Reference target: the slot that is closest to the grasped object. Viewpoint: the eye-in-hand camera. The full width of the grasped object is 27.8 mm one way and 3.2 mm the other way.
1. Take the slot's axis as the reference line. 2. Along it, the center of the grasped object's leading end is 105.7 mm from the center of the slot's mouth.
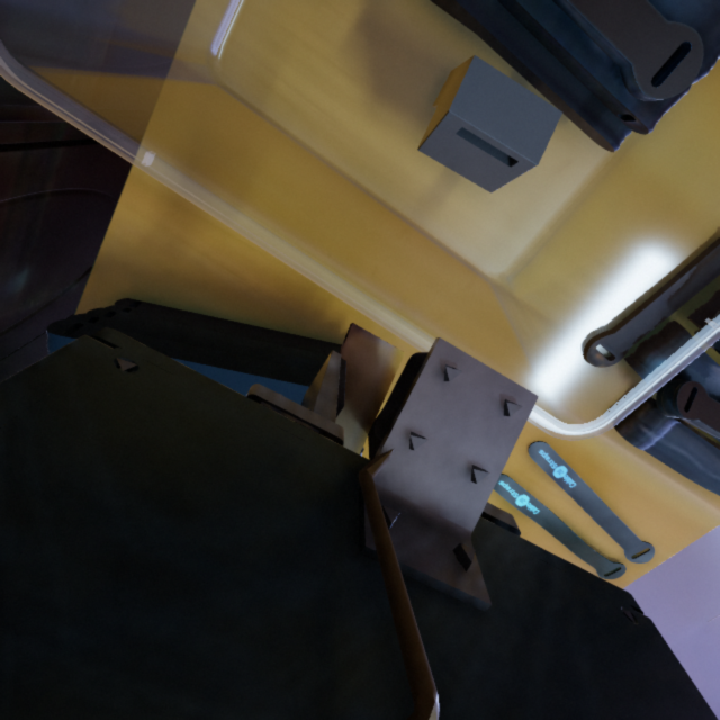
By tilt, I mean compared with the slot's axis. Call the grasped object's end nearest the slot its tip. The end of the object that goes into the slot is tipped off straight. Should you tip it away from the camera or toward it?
toward

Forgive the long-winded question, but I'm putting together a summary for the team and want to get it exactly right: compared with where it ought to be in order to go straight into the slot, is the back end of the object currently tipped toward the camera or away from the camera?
Toward

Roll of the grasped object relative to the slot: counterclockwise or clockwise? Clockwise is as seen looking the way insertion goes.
Clockwise

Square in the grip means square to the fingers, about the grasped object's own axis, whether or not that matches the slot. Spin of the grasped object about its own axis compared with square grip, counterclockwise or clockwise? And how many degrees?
Clockwise, 2 degrees

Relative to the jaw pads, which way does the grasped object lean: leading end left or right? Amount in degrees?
Left, 4 degrees

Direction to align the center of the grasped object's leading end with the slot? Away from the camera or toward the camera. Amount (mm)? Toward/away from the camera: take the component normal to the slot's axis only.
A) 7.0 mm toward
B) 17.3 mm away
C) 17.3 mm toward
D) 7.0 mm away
B
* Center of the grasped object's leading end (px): (379, 336)
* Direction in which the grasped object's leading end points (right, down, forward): [0.39, -0.90, 0.18]
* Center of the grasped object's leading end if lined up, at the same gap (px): (394, 345)
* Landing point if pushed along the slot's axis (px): (479, 121)
